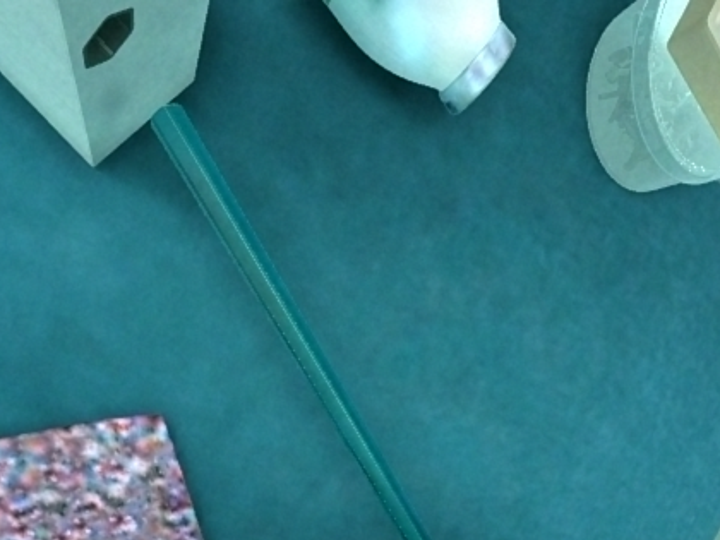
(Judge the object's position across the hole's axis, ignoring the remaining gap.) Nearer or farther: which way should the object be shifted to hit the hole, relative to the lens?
Nearer
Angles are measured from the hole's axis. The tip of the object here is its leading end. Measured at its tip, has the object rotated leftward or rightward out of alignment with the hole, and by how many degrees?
Rightward, 12°
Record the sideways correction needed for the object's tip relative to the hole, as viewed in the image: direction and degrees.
Left, 12°
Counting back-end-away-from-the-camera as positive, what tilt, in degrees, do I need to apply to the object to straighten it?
7 degrees
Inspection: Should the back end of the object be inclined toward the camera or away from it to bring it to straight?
The back end should be inclined 7° away from the camera.
